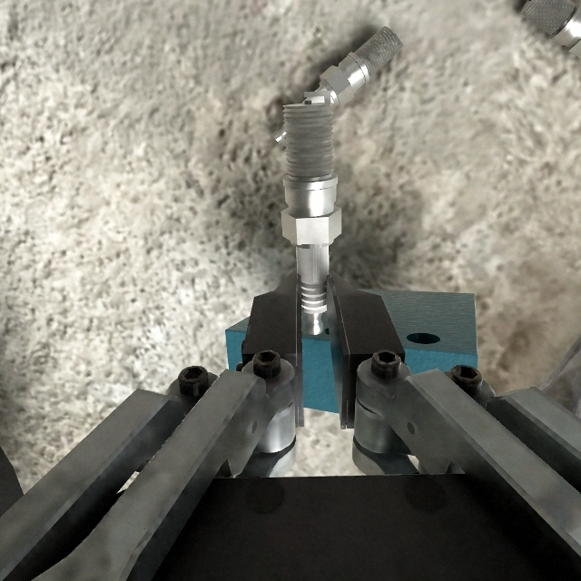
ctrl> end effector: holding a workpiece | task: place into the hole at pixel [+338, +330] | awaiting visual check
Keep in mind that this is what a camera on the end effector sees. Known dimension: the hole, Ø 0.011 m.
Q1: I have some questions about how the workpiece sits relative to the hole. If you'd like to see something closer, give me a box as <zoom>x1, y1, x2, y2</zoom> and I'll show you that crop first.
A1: <zoom>220, 220, 370, 370</zoom>
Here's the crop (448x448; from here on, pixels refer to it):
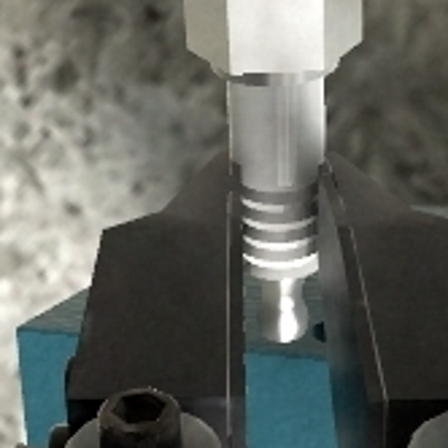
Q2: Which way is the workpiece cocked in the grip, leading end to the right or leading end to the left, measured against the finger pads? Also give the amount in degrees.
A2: 2° right
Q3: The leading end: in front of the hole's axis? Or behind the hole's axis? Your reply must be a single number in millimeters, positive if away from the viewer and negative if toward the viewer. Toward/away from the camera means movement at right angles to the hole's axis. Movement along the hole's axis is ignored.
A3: -8
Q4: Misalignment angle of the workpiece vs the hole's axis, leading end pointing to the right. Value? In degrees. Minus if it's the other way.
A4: -1
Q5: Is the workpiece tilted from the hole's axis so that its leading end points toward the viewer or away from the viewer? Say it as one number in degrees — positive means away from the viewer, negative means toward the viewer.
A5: 15
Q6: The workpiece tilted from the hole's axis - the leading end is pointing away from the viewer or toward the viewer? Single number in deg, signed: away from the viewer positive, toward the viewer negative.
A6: 15
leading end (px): (282, 328)
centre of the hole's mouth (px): (353, 330)
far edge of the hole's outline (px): (352, 316)
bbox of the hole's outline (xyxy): [309, 316, 397, 345]
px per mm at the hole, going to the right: 7.9
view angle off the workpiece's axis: 56°
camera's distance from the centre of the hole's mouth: 14.9 cm
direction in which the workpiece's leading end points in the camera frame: [0.06, 0.88, 0.47]
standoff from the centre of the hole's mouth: 3 mm
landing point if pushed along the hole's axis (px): (284, 353)
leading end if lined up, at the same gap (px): (353, 306)
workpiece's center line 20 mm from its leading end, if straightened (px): (275, 165)
